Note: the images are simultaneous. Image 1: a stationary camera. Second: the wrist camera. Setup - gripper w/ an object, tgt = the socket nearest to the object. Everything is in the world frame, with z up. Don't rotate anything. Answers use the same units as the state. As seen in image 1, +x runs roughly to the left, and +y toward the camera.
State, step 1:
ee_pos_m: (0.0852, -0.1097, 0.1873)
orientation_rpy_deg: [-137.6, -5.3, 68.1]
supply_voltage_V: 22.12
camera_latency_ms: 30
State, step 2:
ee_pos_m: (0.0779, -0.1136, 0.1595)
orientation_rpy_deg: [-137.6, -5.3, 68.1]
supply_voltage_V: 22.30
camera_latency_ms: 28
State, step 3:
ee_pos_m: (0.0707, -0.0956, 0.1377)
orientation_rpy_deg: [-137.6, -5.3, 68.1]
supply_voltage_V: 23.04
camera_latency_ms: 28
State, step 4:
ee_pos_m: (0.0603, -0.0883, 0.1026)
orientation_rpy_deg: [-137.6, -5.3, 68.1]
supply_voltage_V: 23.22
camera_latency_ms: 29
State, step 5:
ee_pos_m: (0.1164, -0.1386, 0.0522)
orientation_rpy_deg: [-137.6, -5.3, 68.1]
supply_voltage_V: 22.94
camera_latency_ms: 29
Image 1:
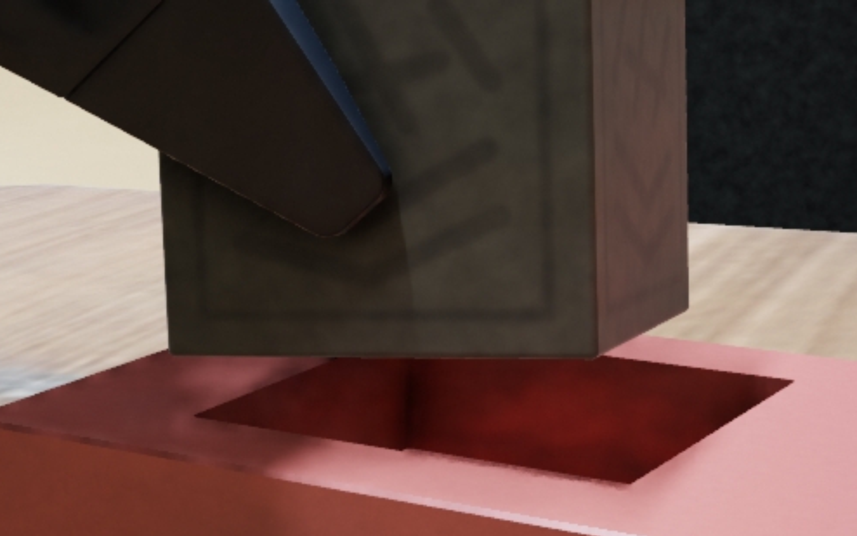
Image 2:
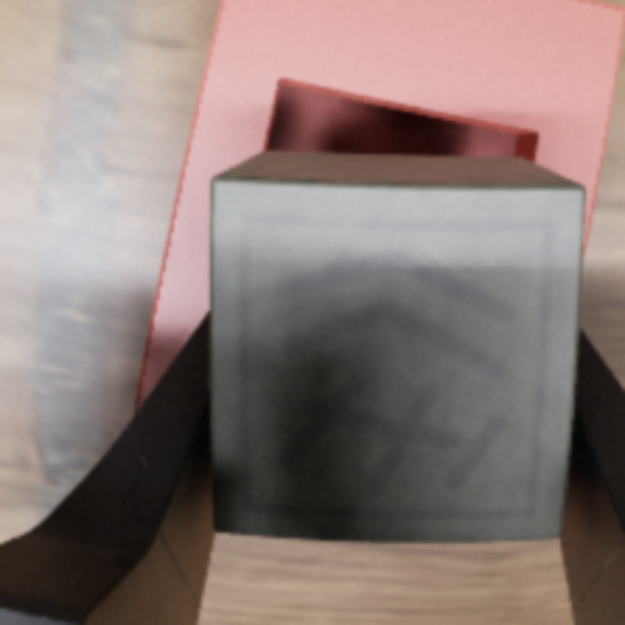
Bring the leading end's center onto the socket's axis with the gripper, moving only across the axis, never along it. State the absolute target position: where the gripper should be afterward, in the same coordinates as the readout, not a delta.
(0.1084, -0.1363, 0.0522)

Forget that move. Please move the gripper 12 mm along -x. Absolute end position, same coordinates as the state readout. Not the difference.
(0.1044, -0.1386, 0.0522)

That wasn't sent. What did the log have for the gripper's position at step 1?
(0.0852, -0.1097, 0.1873)
